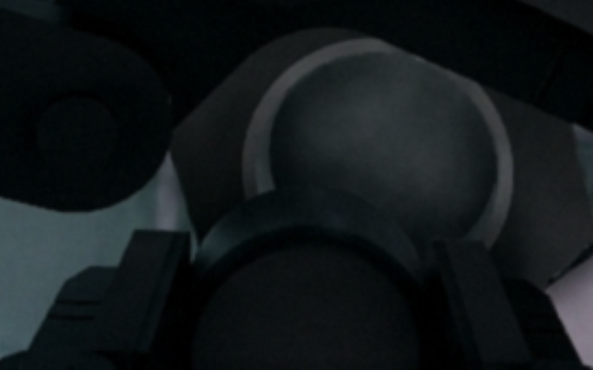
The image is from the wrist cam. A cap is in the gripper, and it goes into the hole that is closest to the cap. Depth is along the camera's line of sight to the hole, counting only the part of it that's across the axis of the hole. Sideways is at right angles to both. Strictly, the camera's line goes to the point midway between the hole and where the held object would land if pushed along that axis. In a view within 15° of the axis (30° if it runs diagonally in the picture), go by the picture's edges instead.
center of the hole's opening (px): (375, 173)
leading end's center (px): (306, 298)
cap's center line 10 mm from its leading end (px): (306, 332)
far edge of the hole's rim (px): (330, 281)
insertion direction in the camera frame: [0.12, -0.11, 0.99]
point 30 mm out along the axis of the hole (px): (350, 239)
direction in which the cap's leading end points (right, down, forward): [-0.03, -0.18, 0.98]
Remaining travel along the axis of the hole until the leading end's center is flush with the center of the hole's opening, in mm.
Unclear when looking along the axis: about 0 to 9 mm. A side view would settle it.
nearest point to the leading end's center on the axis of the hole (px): (372, 180)
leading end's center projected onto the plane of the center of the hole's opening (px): (311, 288)
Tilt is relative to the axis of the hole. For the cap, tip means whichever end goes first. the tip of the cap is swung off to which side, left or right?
left
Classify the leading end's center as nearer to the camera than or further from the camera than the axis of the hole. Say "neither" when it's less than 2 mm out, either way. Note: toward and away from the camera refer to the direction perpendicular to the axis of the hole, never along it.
further
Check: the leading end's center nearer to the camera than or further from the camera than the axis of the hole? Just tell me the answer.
further
